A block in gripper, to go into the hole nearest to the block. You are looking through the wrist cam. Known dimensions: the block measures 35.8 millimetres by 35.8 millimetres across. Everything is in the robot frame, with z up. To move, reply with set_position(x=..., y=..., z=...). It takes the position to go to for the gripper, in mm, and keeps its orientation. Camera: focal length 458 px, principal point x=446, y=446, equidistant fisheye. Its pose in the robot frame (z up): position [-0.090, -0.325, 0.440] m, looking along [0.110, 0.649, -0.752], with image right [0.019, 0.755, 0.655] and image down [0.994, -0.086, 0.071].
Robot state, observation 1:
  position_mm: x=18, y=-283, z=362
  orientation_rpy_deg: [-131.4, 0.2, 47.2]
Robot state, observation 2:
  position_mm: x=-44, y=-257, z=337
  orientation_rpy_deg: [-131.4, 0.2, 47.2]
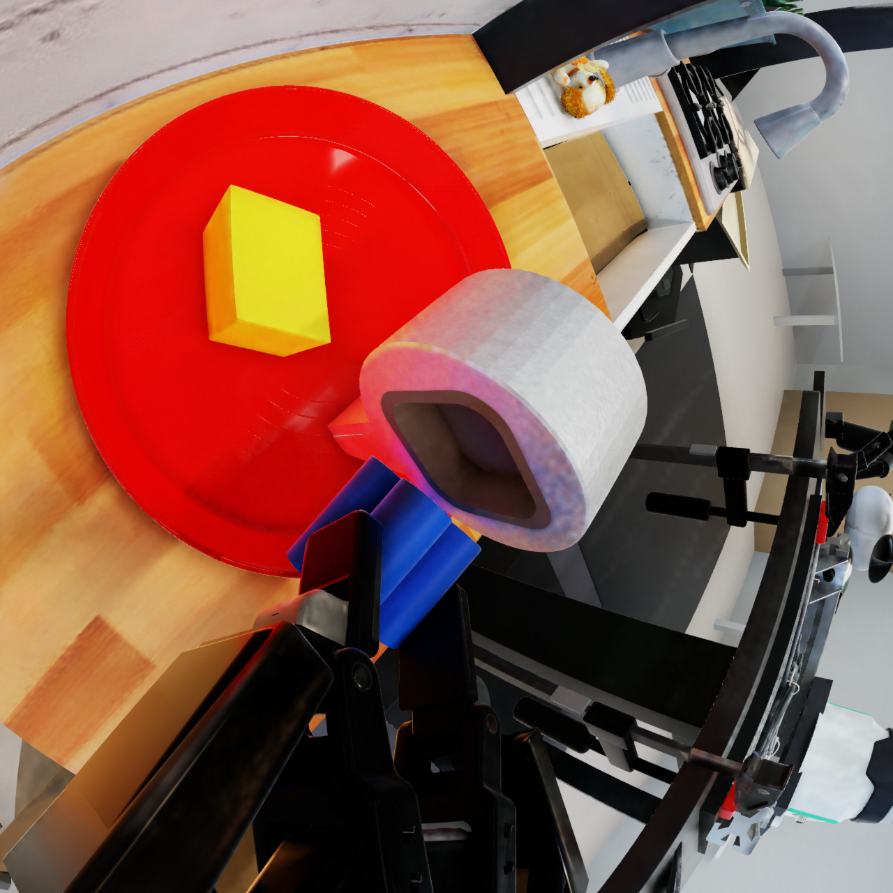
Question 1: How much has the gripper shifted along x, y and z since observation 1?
x=-62, y=26, z=-25

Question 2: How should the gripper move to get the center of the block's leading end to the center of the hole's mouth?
set_position(x=-58, y=-258, z=354)

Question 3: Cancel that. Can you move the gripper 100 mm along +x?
set_position(x=56, y=-257, z=337)
